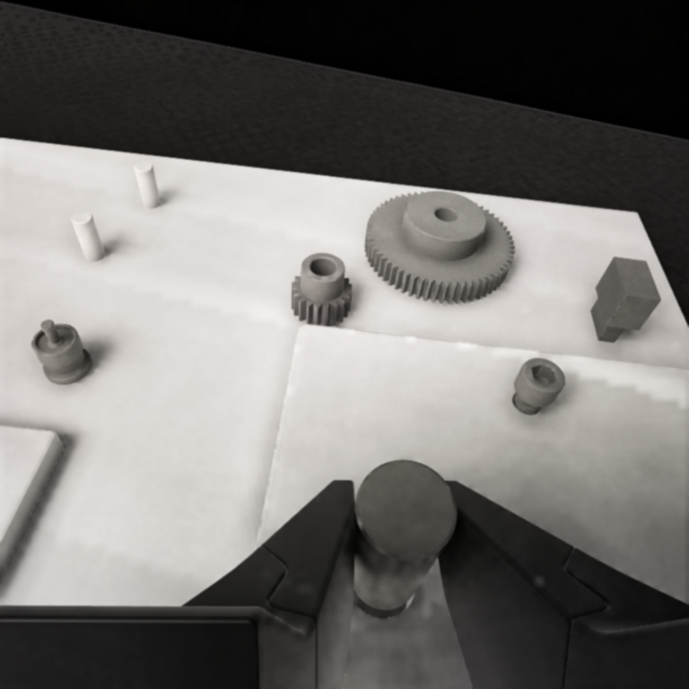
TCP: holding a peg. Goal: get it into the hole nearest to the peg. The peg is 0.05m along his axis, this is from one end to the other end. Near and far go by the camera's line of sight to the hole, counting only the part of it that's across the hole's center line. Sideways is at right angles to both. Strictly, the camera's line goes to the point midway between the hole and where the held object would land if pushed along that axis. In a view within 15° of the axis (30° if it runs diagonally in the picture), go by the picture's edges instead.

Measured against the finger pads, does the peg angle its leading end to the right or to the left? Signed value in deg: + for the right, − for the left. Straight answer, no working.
0
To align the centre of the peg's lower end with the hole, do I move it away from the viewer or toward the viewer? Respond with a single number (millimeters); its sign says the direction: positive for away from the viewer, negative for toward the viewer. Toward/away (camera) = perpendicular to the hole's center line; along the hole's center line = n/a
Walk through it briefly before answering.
Leading end at (384, 572), hole at (381, 580)
Gap along the axis ≈ 6.0 mm
Pushed straight in, it lands at (380, 580)
Its miss has a component of 0.6 px toward the viewer
Scale that way ≈ 4.16 px/mm
Offset = 0.6 / 4.16 = 0.1 mm
So: 0.1
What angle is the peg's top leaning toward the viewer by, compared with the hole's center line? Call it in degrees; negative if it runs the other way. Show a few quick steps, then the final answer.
If it were straight, the peg would be seen about 19° from end-on
It's seen about 12° from end-on
Its top leans 19 - 12 = 7° toward the viewer, so its leading end points away from the viewer
So: 7
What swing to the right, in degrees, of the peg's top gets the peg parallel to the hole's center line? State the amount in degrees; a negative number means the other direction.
1
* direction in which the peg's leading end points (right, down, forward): [-0.01, 0.56, 0.83]
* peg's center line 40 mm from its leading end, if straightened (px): (413, 500)
